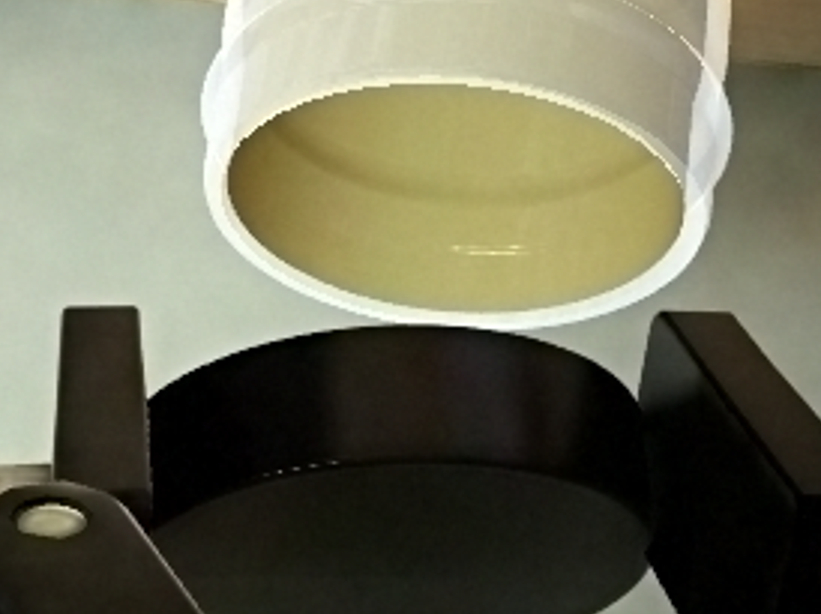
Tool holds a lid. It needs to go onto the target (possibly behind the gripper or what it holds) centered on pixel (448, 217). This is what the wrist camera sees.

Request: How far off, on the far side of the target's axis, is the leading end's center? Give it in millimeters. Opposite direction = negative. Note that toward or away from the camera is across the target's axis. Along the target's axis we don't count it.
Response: 18
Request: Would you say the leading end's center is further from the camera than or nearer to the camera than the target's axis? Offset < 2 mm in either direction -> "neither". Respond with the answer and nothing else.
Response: Further
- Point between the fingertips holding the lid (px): x=381, y=391
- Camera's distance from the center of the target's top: 16.8 cm
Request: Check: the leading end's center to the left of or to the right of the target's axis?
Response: Left
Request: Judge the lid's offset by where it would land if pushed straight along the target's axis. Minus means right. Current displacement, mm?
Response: 4 mm
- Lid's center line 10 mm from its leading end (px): x=380, y=550
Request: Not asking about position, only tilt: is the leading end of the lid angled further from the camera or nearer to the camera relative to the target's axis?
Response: Further
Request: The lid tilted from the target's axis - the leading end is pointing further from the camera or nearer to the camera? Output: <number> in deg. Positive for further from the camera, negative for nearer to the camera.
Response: 4
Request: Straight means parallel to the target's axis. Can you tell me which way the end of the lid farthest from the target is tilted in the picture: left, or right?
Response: Right
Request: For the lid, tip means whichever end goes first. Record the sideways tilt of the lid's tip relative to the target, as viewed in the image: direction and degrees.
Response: Left, 11°
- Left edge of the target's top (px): x=199, y=191
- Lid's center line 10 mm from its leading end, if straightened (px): x=360, y=551
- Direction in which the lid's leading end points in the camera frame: [0.00, -0.89, 0.45]
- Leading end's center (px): x=372, y=455
